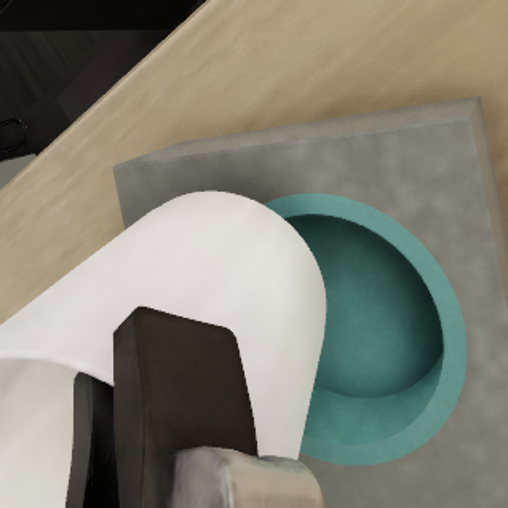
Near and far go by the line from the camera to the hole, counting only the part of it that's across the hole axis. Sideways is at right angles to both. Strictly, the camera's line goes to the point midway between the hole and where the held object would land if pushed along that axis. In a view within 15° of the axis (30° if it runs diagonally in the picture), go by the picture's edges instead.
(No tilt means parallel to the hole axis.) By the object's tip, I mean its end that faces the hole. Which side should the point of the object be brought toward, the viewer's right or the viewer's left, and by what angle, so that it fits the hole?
The viewer's right, 10°
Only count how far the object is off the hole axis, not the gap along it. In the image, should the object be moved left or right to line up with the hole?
Right
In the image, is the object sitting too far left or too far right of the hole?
Left
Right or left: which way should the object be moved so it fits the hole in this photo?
right
